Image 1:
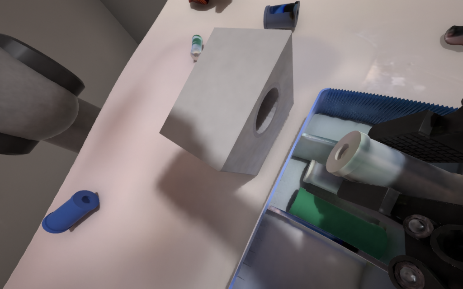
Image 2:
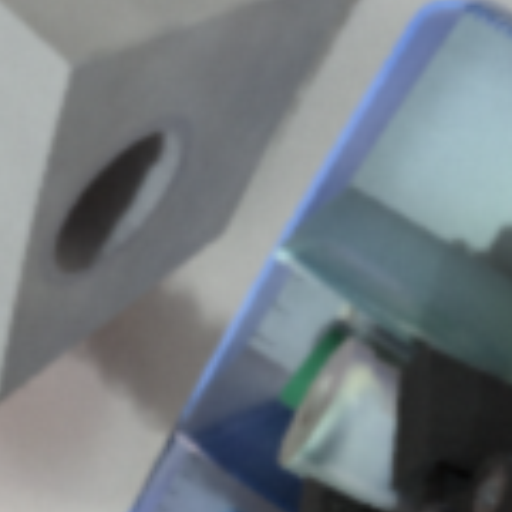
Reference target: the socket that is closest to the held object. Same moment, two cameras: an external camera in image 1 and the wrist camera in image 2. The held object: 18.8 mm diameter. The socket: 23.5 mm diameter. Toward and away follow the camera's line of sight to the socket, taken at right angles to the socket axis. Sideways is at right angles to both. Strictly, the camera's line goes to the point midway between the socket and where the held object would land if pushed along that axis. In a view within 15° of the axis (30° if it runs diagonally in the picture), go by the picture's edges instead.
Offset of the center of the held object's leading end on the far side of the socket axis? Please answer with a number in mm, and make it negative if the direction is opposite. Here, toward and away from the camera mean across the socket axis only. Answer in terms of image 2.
5.0

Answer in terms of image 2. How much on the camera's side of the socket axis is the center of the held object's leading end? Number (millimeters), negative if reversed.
-5.0

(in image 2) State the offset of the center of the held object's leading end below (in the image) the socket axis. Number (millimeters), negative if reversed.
3.2

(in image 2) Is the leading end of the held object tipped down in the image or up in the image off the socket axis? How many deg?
Down, 9°

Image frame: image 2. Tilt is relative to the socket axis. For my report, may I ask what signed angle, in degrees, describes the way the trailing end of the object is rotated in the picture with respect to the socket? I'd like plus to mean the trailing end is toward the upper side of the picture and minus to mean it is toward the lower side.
+9°

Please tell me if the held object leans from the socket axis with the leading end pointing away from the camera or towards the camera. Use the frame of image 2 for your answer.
Towards

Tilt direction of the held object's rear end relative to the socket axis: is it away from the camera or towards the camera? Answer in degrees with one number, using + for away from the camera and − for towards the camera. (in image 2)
11

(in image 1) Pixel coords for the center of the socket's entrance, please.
(267, 111)

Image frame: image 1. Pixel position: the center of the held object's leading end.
(341, 151)

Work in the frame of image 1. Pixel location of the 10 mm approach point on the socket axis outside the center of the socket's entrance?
(286, 118)

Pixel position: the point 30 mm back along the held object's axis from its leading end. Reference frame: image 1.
(428, 192)

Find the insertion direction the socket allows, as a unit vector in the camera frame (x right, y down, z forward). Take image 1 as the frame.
[-0.79, -0.40, 0.46]

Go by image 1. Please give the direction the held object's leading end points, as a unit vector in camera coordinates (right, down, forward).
[-0.85, -0.47, 0.23]

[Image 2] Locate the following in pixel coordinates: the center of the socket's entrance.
(119, 204)

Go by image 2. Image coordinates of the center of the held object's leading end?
(315, 401)

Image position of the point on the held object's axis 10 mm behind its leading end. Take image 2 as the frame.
(382, 436)

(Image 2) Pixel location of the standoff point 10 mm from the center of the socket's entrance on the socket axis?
(175, 253)

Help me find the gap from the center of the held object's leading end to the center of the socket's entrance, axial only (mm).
35.2 mm

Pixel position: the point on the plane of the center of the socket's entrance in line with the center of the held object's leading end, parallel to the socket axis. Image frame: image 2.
(113, 230)

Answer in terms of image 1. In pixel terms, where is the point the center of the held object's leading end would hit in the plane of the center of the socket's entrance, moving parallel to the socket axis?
(262, 122)

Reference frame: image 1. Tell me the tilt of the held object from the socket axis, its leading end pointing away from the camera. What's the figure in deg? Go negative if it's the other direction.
-13

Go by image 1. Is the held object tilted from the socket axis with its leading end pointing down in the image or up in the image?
Up

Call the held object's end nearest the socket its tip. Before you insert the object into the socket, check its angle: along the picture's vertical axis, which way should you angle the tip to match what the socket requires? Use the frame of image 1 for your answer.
Down
